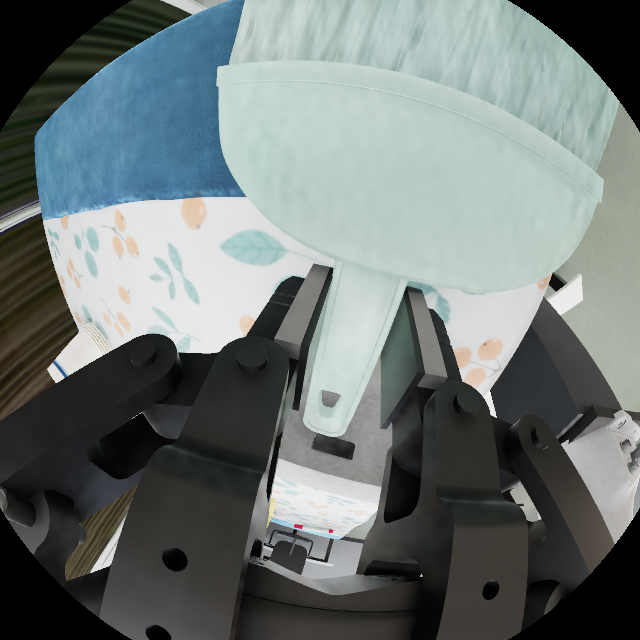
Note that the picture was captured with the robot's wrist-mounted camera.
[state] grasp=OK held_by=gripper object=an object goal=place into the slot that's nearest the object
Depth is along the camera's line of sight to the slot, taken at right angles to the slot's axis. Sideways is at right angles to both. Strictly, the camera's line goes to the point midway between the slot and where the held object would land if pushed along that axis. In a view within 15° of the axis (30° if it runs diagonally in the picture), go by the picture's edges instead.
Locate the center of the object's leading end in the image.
[323, 427]

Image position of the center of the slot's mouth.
[333, 446]

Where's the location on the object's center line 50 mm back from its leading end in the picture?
[355, 341]

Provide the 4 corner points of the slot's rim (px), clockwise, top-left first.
[316, 431], [355, 443], [352, 460], [310, 448]

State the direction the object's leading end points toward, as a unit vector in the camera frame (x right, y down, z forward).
[-0.20, 0.82, 0.53]

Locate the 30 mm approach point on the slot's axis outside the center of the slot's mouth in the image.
[349, 415]

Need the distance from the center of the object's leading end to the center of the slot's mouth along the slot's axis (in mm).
15 mm

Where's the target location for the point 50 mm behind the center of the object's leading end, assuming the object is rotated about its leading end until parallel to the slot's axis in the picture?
[351, 347]

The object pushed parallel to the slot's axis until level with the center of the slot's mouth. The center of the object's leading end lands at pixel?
[317, 441]

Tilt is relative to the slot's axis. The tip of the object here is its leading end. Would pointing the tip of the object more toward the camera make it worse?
Yes

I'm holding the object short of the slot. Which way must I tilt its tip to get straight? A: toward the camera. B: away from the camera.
B

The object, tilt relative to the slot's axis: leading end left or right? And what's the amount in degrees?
left, 0.2°
